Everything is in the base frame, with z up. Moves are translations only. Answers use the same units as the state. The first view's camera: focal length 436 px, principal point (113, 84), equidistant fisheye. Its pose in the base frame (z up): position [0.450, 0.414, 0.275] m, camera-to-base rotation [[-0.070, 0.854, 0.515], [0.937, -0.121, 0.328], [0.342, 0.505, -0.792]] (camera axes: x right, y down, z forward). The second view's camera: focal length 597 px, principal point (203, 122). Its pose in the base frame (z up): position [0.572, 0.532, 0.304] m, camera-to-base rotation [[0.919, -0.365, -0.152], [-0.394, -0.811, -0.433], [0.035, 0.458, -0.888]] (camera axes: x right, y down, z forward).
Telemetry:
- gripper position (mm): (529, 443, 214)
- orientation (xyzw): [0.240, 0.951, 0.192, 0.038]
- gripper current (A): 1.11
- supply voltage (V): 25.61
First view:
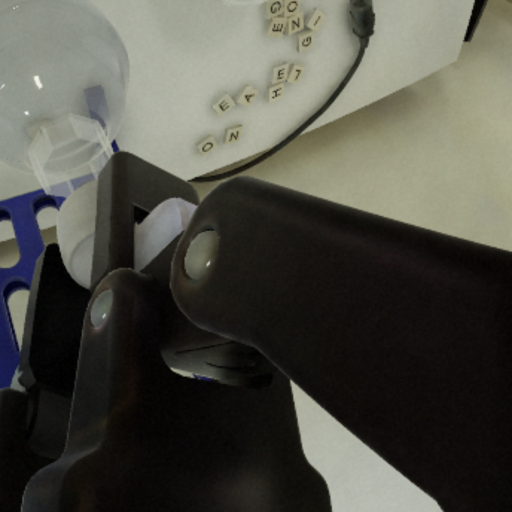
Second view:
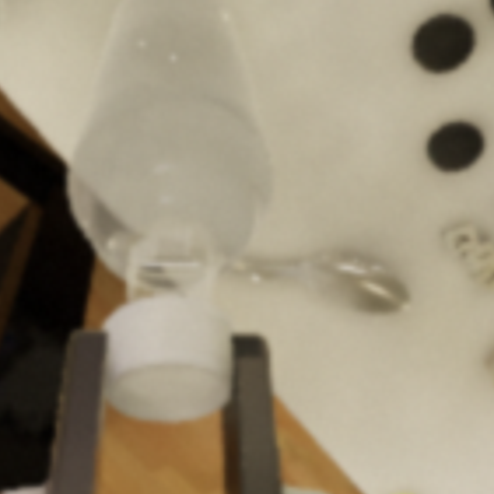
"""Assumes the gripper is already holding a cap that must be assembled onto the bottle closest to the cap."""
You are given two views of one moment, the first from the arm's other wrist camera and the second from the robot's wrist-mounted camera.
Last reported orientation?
[0.240, 0.951, 0.192, 0.038]
